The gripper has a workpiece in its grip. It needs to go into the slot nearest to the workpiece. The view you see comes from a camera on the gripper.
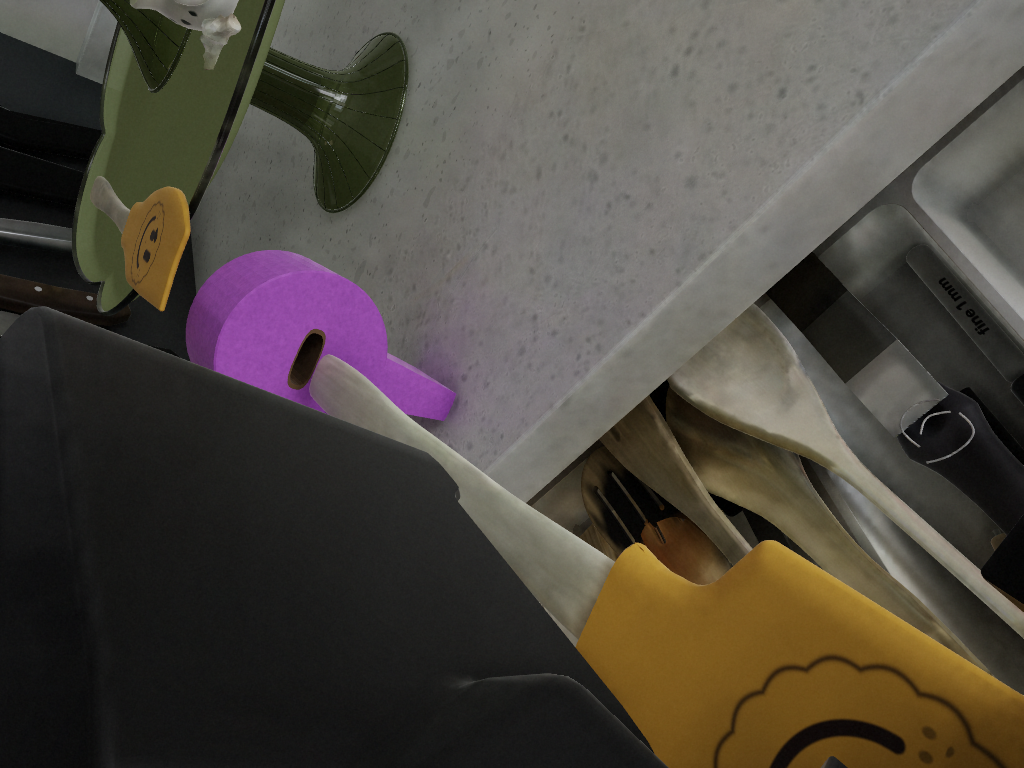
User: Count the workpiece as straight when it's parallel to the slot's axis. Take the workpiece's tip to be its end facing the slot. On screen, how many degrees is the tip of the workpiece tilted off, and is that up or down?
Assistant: 2°, down

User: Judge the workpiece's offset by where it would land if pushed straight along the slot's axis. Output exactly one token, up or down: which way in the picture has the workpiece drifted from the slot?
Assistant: down

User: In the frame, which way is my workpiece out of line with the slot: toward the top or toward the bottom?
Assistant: bottom

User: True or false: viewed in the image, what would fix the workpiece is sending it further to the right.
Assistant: False

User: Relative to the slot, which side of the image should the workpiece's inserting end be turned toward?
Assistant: Left

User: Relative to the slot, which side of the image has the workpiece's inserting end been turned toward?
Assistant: Right

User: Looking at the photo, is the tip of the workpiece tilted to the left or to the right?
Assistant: To the right.
